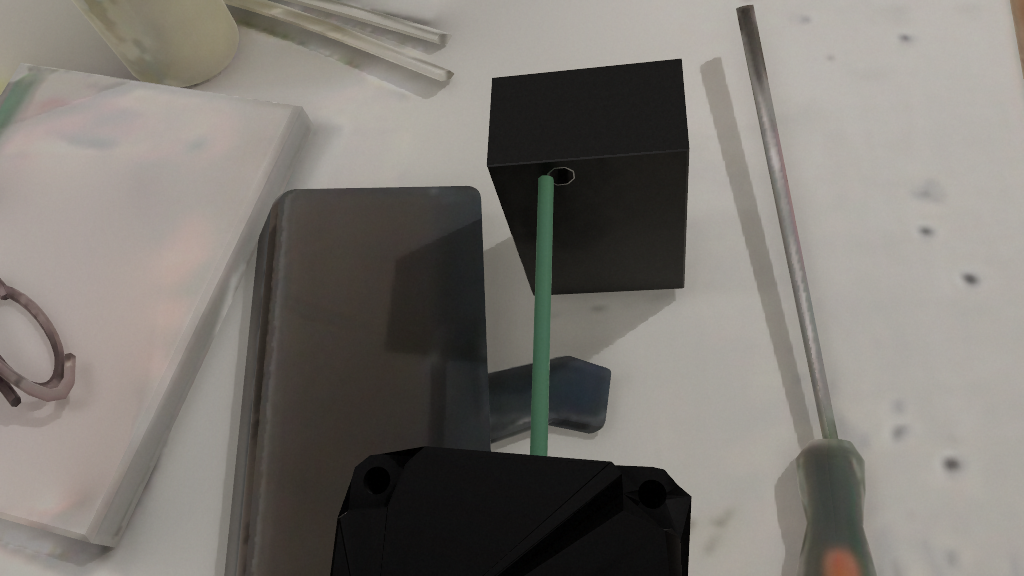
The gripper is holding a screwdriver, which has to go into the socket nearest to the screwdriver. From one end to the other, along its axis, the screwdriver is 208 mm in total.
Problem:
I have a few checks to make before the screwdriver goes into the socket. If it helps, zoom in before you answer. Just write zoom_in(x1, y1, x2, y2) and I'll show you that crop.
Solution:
zoom_in(490, 140, 590, 240)
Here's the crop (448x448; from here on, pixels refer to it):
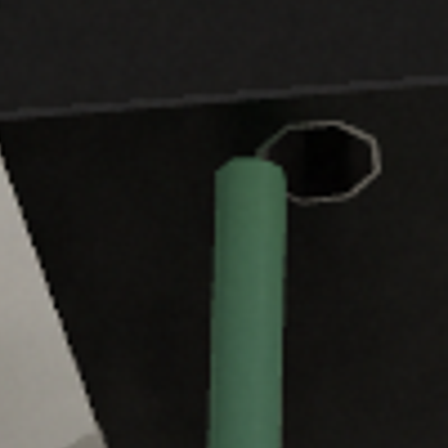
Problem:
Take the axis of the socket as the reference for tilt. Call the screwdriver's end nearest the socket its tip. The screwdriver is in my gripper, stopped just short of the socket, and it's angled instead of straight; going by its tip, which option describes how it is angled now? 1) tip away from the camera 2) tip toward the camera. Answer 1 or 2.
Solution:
2
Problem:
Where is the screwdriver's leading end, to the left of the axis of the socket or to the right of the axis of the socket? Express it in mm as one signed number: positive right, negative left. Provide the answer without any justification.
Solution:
-4.4
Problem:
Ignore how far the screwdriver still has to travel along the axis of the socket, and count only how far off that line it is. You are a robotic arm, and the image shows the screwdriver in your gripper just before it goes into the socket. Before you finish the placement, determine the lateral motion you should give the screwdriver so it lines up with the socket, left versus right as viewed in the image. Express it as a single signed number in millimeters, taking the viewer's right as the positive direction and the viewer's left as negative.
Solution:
+4.4 mm
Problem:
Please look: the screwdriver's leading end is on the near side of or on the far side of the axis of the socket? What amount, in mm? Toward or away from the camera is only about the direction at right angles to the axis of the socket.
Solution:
1.9 mm to the near side
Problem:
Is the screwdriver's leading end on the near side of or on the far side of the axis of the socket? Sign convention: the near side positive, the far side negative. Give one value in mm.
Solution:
1.9
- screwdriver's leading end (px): [252, 176]
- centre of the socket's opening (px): [319, 163]
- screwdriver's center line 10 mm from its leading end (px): [248, 312]
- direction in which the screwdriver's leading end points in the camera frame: [0.04, -0.93, 0.36]
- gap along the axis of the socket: 2.4 mm
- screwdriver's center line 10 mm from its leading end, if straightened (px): [249, 304]
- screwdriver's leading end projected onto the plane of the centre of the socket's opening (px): [252, 145]
